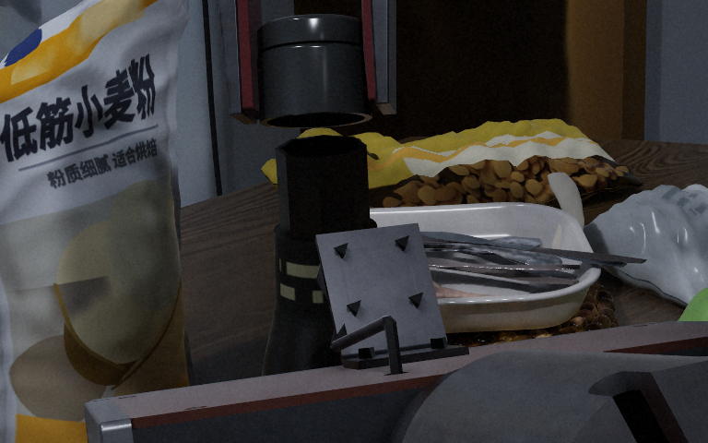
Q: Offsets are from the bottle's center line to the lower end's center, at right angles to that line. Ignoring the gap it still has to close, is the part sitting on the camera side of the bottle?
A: Yes

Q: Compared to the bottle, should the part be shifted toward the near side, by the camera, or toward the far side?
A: Toward the far side, 5.7 mm.

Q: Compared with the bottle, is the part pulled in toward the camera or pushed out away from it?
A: Pulled in

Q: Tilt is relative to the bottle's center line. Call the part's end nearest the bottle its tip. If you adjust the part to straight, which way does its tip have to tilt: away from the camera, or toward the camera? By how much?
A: Away from the camera, 21.9 degrees

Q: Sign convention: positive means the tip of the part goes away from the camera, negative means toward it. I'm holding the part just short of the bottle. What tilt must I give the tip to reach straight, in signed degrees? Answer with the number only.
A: 21.9

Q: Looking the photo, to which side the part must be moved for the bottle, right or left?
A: Right

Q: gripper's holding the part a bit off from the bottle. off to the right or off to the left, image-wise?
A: to the left

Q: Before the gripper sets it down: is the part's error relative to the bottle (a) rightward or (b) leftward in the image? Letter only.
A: b
